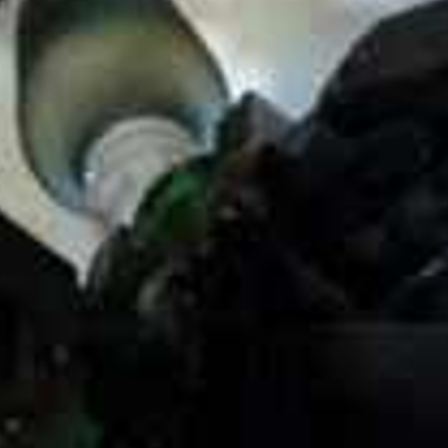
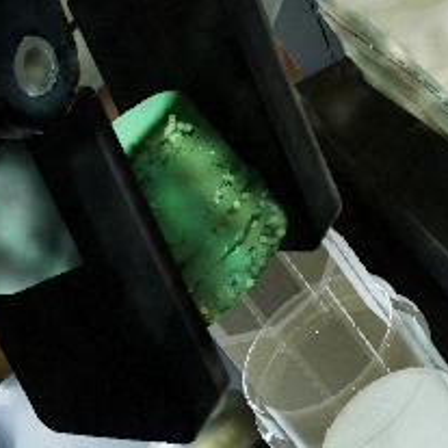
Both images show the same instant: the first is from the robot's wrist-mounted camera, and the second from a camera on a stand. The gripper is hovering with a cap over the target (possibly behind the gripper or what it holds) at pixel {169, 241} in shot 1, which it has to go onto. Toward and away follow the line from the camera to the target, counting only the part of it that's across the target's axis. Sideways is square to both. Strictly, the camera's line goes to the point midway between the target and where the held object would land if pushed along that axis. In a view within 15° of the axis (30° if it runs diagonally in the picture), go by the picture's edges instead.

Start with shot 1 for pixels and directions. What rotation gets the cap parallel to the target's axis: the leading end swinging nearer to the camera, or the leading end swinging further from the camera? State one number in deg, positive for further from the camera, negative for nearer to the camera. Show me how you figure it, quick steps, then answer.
Leading end at [212, 220]
10 mm back along its center line: [229, 258]
If it were straight, that would be at [224, 246]
The difference has a component of 14.0 px further from the camera
At about 6.14 px/mm, that's 14.0 / 6.14 = 2.3 mm
Its rear end leans asin(2.3 / 10) = 13° that way, so its leading end points nearer to the camera
=> +13
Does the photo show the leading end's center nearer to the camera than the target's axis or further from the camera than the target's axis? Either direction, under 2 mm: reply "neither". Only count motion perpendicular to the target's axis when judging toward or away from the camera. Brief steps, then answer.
Shot 1: leading end at [212, 220], target at [169, 241]
Shot 2: leading end at [203, 284], target at [270, 279]
Let g be the gap along the axis, d the offset away from shot 1's camera, and s the offset to the right in shot 1
s ≈ 7.5 mm
In shot 1 it looks -0.8 mm out along the axis: 0.42 g + 0.91 d - 0.05 s = -0.8
In shot 2 it looks 4.3 mm out along the axis: 0.85 g + 0.52 d - 0.11 s = 4.3
Solving: g = 8.8 mm, d = -4.5 mm
=> Nearer
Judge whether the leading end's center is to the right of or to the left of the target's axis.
Right
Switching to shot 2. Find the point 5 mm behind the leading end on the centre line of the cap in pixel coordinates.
[176, 253]
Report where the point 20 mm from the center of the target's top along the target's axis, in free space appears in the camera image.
[181, 163]
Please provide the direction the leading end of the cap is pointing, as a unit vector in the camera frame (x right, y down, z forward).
[0.62, 0.77, 0.17]
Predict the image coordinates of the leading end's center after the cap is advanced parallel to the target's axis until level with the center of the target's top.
[244, 336]
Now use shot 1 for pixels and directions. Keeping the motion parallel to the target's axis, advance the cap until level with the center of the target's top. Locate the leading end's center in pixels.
[202, 199]
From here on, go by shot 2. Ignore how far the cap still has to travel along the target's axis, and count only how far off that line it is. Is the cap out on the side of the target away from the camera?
No
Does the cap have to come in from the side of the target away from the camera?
No
